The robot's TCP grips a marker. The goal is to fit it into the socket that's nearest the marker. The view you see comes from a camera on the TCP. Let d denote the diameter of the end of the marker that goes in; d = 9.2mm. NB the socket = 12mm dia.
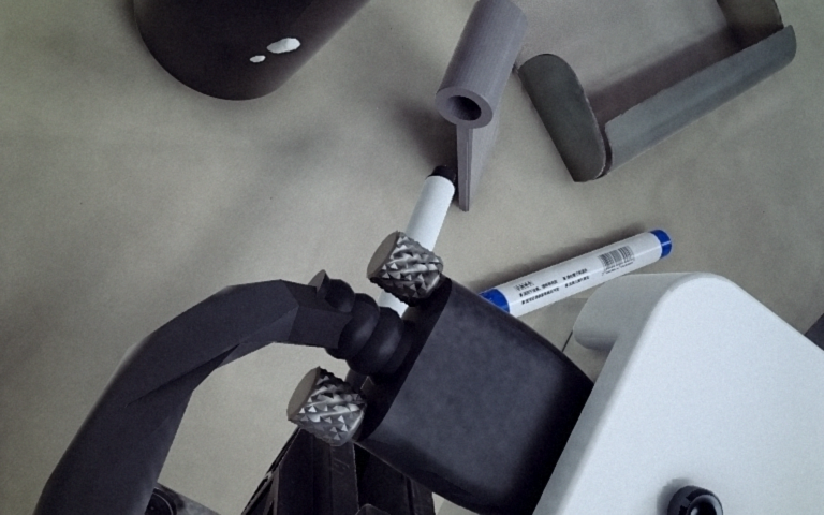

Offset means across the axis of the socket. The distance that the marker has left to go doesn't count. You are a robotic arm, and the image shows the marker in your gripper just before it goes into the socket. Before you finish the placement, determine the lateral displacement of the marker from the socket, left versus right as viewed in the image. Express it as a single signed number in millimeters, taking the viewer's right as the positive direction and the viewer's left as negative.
+2.0 mm
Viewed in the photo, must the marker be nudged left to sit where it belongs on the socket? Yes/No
Yes
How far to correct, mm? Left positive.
2.0 mm
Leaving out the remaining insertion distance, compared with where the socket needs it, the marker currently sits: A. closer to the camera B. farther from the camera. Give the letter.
A
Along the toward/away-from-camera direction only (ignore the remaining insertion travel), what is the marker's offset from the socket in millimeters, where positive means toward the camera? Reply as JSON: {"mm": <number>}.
{"mm": 6.9}
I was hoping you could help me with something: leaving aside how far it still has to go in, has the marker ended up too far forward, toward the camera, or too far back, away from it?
forward
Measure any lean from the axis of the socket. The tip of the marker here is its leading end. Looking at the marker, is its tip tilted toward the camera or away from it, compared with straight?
away
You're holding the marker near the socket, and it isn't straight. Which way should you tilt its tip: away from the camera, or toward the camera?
toward
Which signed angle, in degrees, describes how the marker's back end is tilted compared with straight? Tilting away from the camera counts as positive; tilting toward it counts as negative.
-9°
